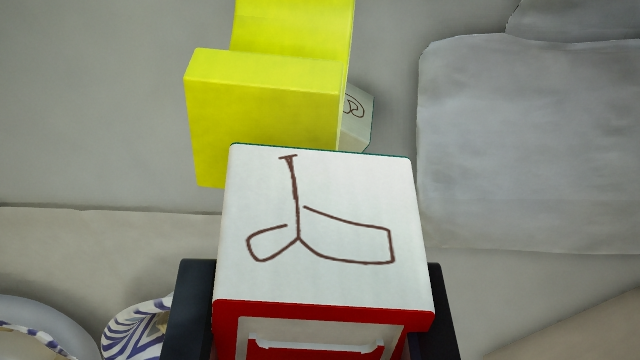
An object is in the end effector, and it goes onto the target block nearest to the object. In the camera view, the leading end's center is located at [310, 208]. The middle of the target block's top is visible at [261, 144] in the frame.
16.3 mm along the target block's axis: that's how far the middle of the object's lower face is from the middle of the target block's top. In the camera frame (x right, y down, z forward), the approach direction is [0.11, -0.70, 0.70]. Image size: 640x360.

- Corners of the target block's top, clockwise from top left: [180, 76], [340, 93], [331, 203], [195, 187]
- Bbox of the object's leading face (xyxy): [224, 141, 411, 263]
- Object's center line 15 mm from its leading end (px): [311, 278]
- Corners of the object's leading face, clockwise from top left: [229, 141], [411, 156], [376, 263], [224, 253]
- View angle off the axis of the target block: 44°
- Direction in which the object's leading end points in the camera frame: [-0.02, -0.73, 0.69]
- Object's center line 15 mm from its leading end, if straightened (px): [299, 276]

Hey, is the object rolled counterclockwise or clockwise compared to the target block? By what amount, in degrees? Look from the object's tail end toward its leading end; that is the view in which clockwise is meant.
5° clockwise

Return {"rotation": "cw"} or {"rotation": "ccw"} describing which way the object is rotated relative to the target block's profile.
{"rotation": "cw"}

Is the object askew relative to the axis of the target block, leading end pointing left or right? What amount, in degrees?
8° left

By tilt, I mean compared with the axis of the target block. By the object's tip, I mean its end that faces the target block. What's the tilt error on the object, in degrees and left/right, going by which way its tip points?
8° left

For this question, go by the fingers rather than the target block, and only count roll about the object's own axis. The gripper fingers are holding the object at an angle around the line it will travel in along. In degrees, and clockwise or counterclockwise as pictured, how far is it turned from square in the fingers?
6 degrees, clockwise

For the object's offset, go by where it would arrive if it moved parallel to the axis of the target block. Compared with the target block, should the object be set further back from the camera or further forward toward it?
Further back

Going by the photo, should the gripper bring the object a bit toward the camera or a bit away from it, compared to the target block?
A bit away from the camera, 2.6 mm.
